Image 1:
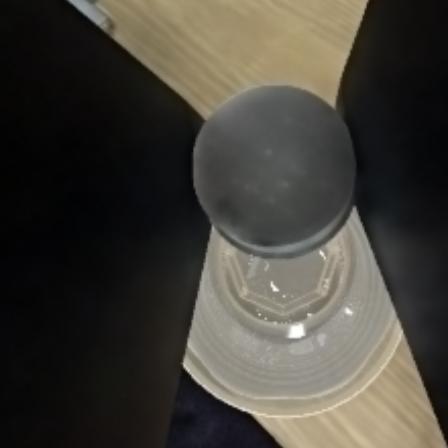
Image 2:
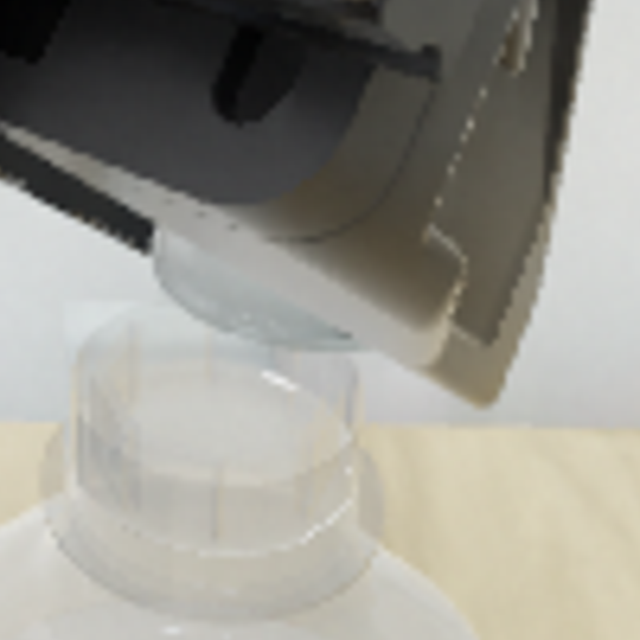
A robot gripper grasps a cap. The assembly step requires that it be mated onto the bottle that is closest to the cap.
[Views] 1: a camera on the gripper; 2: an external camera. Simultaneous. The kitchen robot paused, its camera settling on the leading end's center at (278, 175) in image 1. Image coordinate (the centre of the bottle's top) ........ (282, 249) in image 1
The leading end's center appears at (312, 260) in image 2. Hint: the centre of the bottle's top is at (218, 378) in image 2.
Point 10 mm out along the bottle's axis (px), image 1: (281, 244)
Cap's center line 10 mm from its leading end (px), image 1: (273, 161)
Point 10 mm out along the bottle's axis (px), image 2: (224, 282)
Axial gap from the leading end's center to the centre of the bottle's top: 6.5 mm
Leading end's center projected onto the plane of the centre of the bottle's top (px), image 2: (307, 320)
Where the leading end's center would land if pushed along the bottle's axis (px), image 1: (278, 183)
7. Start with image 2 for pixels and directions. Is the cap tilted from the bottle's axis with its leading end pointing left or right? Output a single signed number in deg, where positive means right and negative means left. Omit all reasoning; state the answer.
3
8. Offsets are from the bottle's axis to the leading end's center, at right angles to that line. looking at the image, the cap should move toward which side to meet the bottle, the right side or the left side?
the left side
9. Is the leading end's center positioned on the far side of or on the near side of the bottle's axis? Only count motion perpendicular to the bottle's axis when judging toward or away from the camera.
Far side
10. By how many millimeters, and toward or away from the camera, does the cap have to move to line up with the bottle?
9.7 mm toward the camera.
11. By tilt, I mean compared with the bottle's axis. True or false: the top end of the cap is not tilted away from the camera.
False
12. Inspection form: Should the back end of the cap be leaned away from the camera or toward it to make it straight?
The back end should be leaned 3° toward the camera.
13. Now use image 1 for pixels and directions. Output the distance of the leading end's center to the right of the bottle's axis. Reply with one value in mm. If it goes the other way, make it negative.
-0.6
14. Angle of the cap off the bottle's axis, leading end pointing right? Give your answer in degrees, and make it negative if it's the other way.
4
